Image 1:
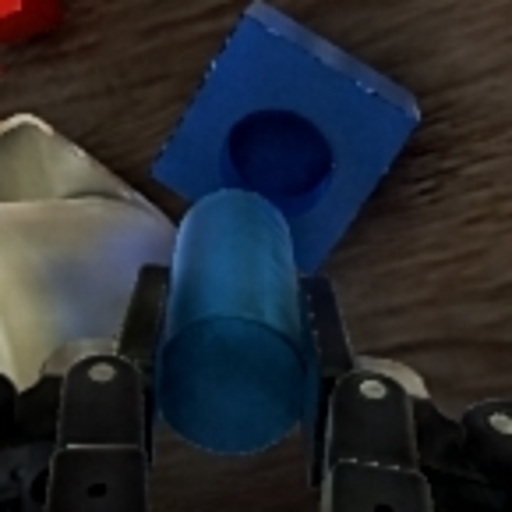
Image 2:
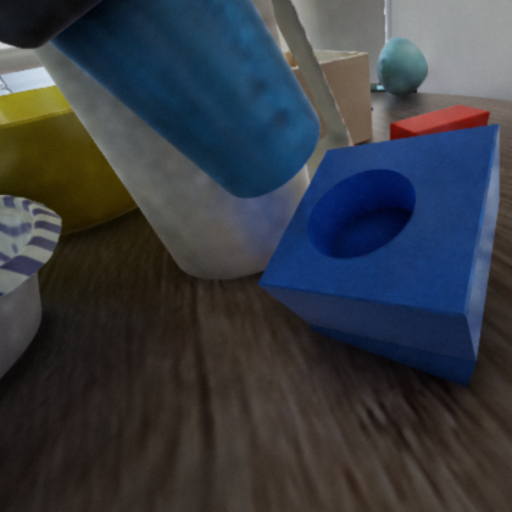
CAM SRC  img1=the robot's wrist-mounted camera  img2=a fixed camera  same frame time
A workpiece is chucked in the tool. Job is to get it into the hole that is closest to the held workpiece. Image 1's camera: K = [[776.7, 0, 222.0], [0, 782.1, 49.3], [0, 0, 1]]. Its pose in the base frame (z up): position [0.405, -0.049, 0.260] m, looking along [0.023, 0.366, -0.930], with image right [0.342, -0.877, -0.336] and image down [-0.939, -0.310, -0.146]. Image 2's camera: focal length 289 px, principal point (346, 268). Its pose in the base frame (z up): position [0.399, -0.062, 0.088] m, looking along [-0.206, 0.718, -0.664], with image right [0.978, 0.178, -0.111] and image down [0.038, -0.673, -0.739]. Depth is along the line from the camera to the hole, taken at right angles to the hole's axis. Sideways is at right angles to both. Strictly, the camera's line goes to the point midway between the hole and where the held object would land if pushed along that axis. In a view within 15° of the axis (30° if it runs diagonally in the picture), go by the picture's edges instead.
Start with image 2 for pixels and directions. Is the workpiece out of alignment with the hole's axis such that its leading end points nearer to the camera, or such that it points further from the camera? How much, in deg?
Further, 8 degrees
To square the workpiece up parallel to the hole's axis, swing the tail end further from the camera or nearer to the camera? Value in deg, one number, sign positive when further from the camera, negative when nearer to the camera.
+8
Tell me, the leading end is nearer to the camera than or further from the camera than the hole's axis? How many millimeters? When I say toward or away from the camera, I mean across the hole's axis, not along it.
Further, 11.4 mm
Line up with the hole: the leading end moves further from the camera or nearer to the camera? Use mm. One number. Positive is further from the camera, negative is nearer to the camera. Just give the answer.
-11.4
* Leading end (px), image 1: (234, 241)
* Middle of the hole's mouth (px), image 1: (275, 164)
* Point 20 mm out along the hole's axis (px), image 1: (267, 190)
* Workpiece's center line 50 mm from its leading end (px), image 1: (231, 356)
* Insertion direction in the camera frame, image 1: [0.17, -0.19, 0.97]
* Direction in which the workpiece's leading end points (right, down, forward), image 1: [0.03, -0.21, 0.98]
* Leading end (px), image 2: (270, 151)
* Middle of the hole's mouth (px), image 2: (357, 210)
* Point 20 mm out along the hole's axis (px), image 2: (325, 151)
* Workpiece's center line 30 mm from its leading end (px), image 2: (158, 19)
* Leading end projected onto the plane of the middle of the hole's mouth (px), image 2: (313, 210)
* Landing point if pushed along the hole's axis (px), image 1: (246, 208)
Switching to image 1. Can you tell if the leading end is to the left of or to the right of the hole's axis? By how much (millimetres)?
Left, 3.9 mm
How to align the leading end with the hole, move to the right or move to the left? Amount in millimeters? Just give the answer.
Right, 3.9 mm
